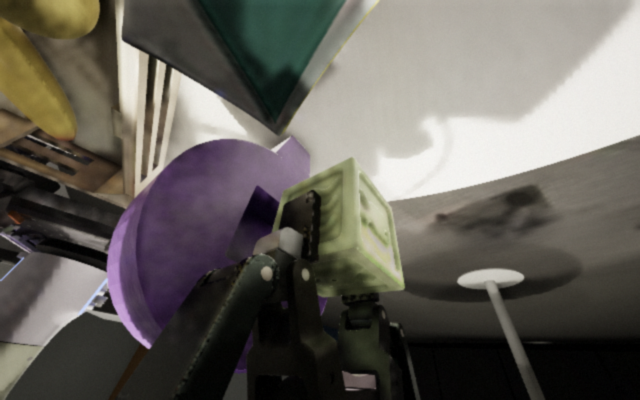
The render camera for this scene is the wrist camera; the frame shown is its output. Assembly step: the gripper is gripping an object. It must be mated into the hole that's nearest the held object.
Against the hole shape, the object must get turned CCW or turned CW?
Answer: CW
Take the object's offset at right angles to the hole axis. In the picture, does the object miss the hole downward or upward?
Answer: It misses downward in the picture.
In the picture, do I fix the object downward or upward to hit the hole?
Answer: Fix it upward in the picture.
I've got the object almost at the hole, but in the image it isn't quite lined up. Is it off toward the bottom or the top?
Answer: bottom
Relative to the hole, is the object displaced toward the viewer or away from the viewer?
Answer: Away from the viewer
